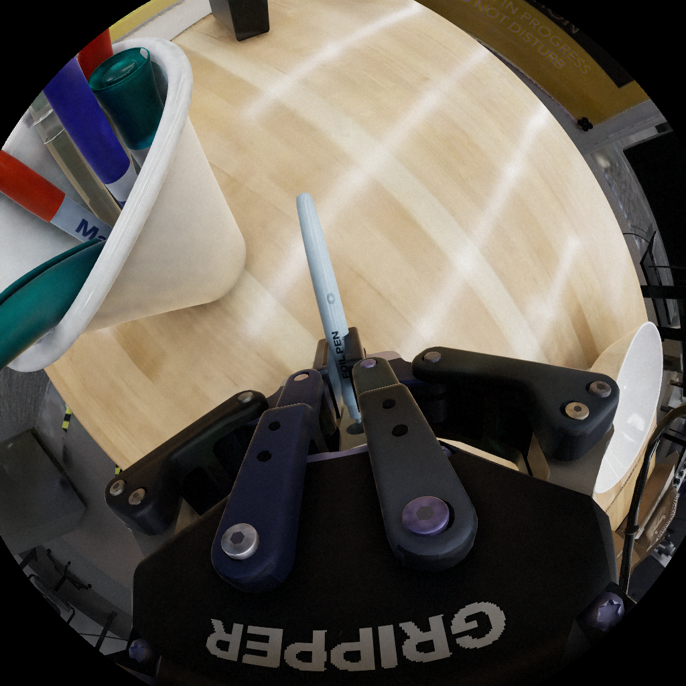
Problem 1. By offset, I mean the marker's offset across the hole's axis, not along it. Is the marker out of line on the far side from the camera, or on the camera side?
On the camera side, 4 mm.
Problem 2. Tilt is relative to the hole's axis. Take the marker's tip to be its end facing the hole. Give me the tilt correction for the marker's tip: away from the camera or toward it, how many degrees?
Toward the camera, 10.3°
